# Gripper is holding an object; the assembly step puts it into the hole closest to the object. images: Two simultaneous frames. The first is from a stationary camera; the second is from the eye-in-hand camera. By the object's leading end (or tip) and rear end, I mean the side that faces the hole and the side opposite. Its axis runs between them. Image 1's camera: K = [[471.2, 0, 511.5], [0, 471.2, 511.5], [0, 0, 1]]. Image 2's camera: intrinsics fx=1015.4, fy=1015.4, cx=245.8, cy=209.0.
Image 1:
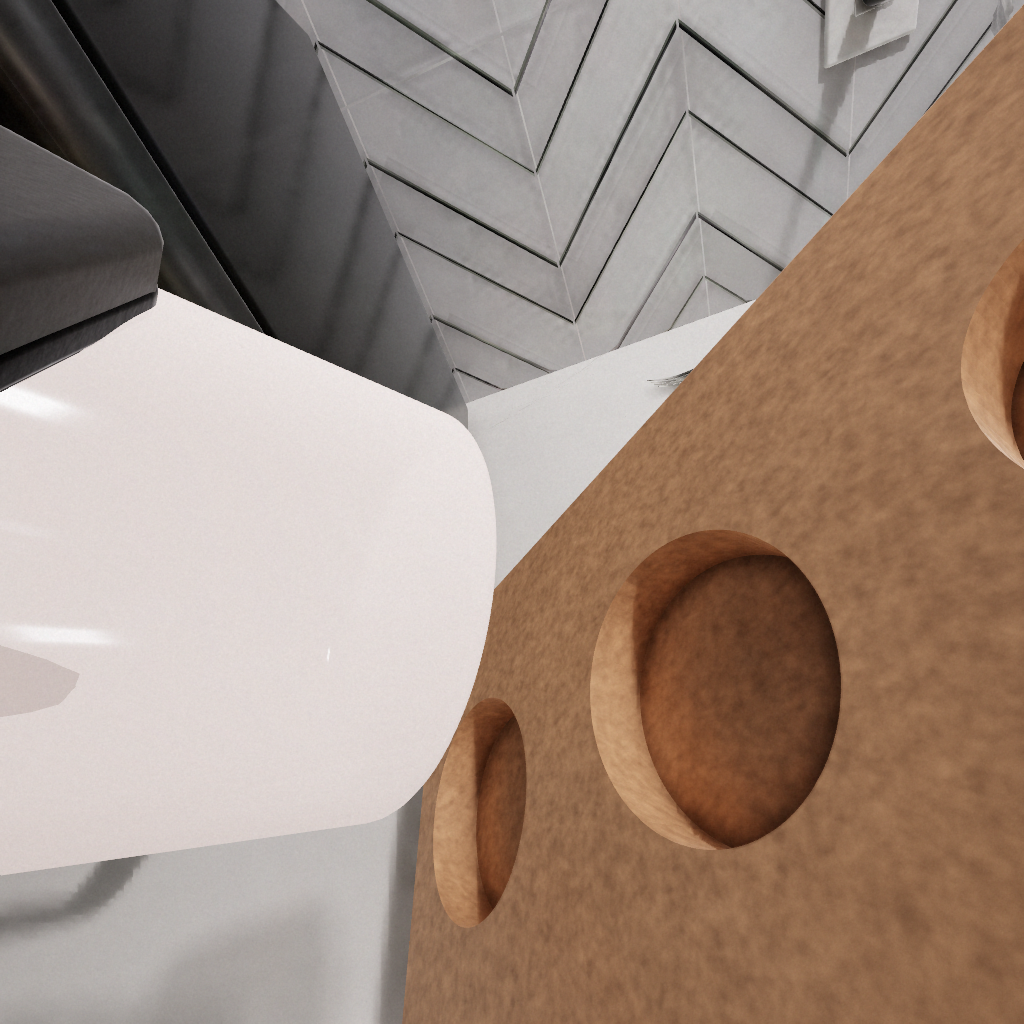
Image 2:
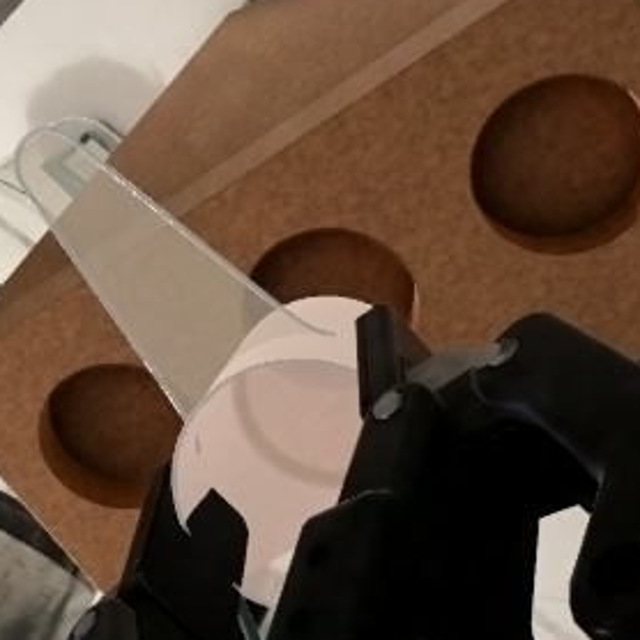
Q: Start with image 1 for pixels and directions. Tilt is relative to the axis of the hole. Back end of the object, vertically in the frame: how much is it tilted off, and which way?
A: 7°, down
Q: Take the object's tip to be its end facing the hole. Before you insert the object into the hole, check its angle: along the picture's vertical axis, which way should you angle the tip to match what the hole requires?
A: Down
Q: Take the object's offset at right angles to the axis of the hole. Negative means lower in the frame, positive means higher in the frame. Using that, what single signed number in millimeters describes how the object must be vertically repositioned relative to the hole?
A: +2.2 mm
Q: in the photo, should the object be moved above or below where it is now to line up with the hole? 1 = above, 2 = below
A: 1
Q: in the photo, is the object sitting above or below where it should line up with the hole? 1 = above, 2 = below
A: 2
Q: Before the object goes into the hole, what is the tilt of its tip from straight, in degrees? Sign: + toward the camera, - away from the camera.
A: -7°
